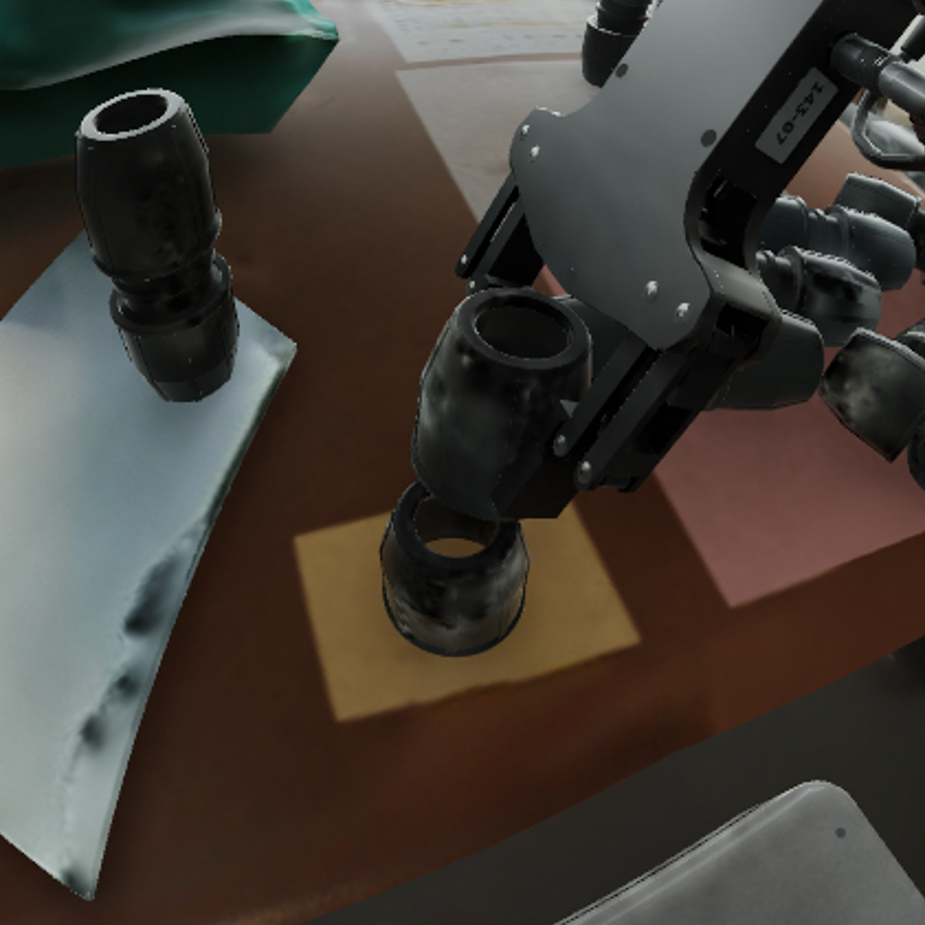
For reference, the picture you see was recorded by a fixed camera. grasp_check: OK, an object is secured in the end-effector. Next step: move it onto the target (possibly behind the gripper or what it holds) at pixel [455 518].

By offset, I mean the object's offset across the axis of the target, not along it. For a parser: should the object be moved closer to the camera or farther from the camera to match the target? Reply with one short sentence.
It should be moved closer to the camera.
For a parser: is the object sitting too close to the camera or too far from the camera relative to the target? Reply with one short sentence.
It is too far from the camera.
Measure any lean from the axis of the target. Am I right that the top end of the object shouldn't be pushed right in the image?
Yes
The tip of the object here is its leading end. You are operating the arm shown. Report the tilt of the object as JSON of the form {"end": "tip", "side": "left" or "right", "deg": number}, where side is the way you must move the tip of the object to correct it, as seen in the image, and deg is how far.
{"end": "tip", "side": "right", "deg": 4.3}
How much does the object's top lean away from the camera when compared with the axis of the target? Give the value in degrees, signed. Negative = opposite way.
+6.7
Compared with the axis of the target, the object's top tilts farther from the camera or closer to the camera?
farther
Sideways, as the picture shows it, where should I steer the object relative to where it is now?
Further left
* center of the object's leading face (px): (493, 456)
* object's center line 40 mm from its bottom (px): (518, 345)
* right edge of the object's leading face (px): (574, 467)
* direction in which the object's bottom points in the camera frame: [-0.29, 0.71, 0.64]
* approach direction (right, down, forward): [-0.22, 0.64, 0.74]
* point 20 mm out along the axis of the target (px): (457, 476)
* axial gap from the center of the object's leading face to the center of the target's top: 6 mm
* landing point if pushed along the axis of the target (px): (491, 469)
